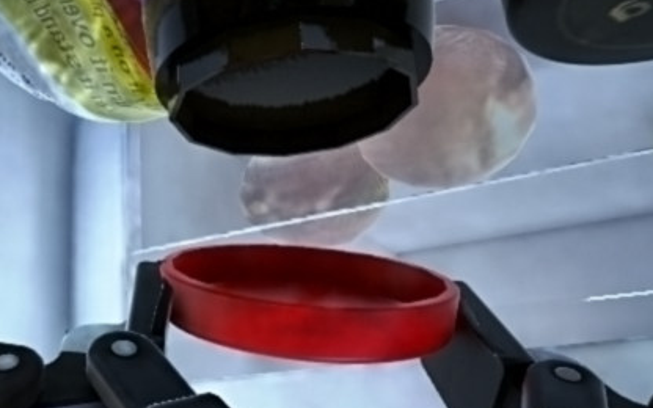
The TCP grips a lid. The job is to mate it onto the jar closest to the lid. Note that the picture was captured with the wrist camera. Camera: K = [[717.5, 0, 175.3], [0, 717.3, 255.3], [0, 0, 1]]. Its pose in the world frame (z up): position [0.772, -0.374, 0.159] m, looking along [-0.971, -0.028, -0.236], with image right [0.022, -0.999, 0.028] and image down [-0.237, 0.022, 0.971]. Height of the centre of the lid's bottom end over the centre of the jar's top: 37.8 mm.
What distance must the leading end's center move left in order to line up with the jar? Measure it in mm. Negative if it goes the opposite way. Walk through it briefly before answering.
Leading end at [305, 269], jar at [291, 111]
Gap along the axis ≈ 37.8 mm
Pushed straight on, it lands at [293, 111]
Its miss has a component of 1.8 px right
Scale that way ≈ 4.36 px/mm
Offset = 1.8 / 4.36 = 0.4 mm
Answer: 0.4
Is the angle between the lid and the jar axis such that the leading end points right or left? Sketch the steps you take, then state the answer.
Leading end at [305, 269]
10 mm back along its center line: [301, 313]
If it were straight, that would be at [308, 314]
The difference has a component of 7.2 px left
At about 4.62 px/mm, that's 7.2 / 4.62 = 1.6 mm
Its tail end leans asin(1.6 / 10) = 9° that way, so its leading end points right
Answer: Right
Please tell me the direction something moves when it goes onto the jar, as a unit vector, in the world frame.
[0.00, 0.00, -1.00]
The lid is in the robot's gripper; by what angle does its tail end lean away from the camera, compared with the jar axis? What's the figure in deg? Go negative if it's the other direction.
24
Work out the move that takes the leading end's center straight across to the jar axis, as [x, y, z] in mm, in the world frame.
[-0.3, 0.4, 0.0]
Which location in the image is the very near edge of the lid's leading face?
[295, 304]
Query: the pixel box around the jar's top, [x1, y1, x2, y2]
[170, 49, 418, 156]
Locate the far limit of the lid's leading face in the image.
[311, 246]
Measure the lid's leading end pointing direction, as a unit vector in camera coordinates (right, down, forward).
[0.05, -0.98, -0.19]
